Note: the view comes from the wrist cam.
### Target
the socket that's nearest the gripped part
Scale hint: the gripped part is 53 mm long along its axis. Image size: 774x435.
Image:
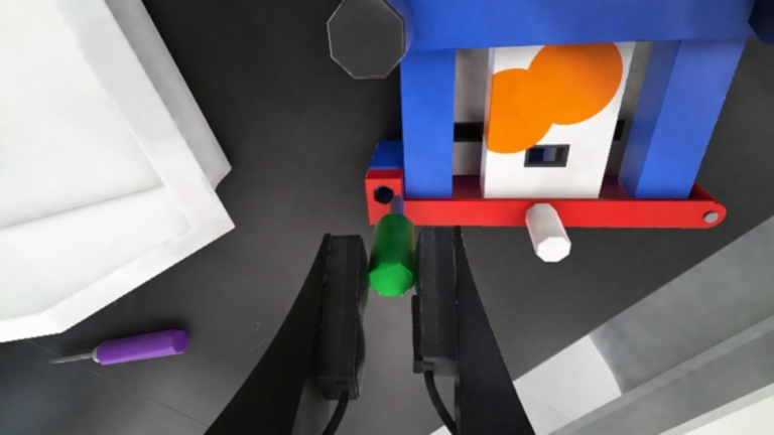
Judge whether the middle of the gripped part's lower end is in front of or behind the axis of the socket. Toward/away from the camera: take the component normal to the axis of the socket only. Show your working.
Leading end at [397, 197], socket at [383, 194]
Gap along the axis ≈ 9.7 mm
Pushed straight in, it lands at [400, 186]
Its miss has a component of 11.4 px toward the viewer
Scale that way ≈ 1.98 px/mm
Offset = 11.4 / 1.98 = 5.8 mm
So: In front
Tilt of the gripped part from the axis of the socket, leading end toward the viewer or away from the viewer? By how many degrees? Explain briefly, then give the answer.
If it were straight, the gripped part would be seen about 29° from end-on
It's seen about 29° from end-on
Its tail end leans 29 - 29 = 0°
So: 0°
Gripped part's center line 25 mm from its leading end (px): [395, 230]
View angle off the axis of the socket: 30°
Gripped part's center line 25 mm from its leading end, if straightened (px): [390, 230]
